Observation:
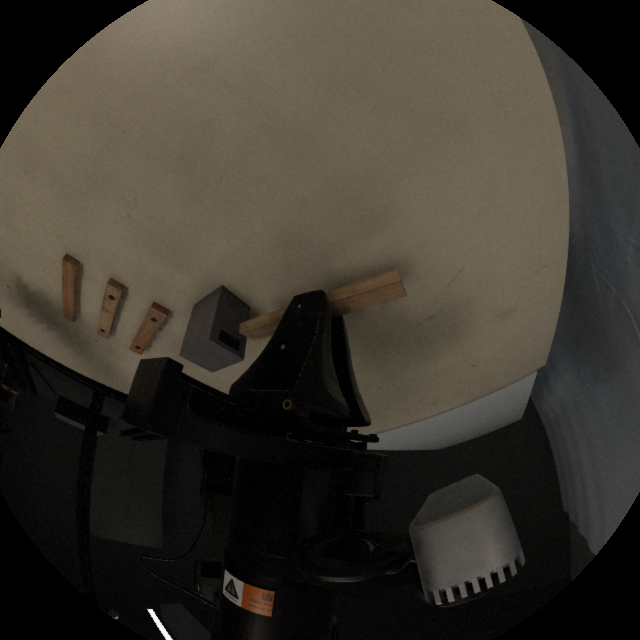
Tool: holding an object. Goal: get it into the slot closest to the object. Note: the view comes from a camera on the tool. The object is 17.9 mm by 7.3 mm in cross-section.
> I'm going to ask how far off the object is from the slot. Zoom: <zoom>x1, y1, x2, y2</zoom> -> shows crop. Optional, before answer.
<zoom>190, 270, 290, 370</zoom>
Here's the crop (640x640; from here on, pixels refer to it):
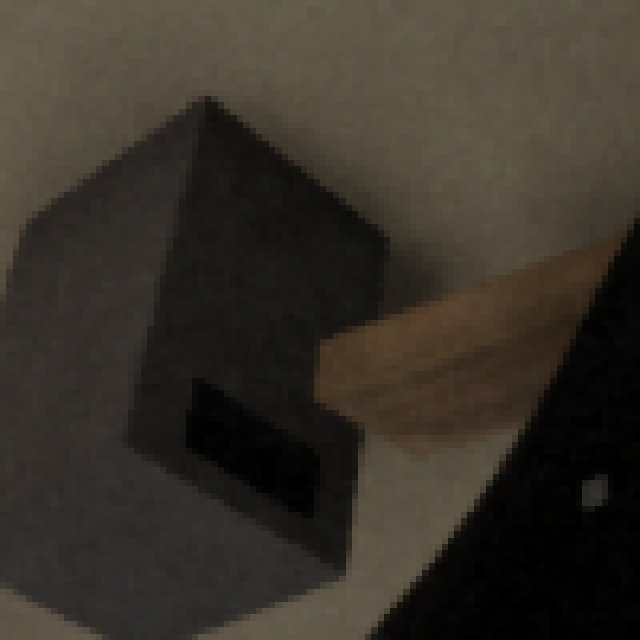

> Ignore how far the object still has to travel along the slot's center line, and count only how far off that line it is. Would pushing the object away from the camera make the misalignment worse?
Yes

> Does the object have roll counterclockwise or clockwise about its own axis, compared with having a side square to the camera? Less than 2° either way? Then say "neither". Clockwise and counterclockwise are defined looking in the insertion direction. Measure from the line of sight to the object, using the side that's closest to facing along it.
Clockwise

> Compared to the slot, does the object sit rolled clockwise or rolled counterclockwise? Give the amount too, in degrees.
Counterclockwise, 7°

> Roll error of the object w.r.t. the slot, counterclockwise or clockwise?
Counterclockwise

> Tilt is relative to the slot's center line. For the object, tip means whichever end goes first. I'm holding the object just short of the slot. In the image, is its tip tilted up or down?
Up

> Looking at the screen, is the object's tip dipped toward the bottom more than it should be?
No

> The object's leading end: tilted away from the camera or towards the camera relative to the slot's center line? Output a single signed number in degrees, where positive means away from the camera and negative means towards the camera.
-1

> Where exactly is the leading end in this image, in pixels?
(369, 401)

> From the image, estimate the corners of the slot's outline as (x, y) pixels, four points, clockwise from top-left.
(196, 374), (321, 455), (312, 522), (182, 444)

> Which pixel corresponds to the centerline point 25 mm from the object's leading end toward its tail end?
(551, 341)

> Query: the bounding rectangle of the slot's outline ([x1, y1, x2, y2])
[182, 374, 321, 522]

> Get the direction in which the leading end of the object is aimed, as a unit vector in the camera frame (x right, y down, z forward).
[-0.89, 0.27, 0.36]

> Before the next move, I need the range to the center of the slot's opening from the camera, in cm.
18.5 cm

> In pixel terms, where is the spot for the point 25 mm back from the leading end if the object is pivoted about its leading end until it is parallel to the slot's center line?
(540, 320)

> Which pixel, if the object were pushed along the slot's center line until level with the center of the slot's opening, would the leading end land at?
(285, 442)

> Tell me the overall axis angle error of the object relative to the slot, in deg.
6°
